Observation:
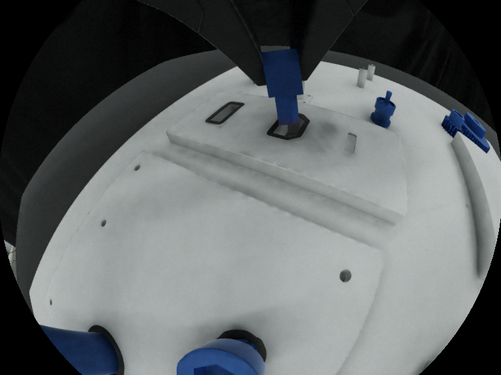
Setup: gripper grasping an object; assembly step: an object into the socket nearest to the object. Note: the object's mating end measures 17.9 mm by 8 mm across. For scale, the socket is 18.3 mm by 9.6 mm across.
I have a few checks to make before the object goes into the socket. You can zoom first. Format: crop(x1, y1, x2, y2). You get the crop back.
crop(210, 0, 380, 170)
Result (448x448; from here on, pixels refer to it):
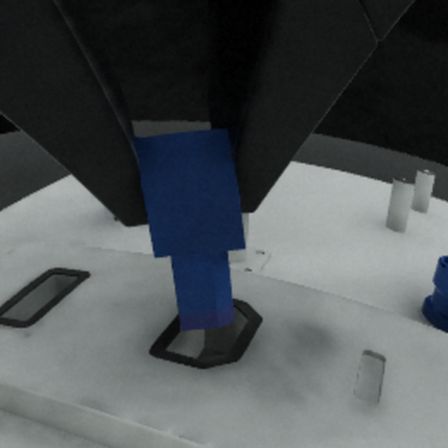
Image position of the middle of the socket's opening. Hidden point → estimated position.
[212, 327]
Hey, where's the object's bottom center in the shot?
[204, 313]
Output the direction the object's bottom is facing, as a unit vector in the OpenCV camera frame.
[0.19, 0.80, 0.57]
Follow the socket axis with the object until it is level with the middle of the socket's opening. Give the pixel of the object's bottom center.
[204, 341]
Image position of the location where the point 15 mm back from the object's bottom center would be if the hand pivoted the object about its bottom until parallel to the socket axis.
[204, 225]
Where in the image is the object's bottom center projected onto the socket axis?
[212, 301]
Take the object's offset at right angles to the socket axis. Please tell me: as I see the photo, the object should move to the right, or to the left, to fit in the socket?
To the right
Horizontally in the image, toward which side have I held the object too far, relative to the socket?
The left.
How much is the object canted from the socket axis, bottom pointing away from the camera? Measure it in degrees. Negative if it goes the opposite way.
-17
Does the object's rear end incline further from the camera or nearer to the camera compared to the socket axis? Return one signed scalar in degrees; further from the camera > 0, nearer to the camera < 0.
+17
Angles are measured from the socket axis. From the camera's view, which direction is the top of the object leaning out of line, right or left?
Left
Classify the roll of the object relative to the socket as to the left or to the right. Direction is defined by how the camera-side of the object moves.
right
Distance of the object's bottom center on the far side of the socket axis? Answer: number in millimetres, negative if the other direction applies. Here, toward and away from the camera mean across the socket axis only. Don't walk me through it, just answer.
-4
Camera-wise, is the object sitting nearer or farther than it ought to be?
nearer
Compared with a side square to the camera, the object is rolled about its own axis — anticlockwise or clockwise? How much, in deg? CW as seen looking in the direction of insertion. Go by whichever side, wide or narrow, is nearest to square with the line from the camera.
2° anticlockwise
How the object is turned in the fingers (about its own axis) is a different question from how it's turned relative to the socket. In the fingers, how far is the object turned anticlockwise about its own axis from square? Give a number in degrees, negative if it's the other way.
-2
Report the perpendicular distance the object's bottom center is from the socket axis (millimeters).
4
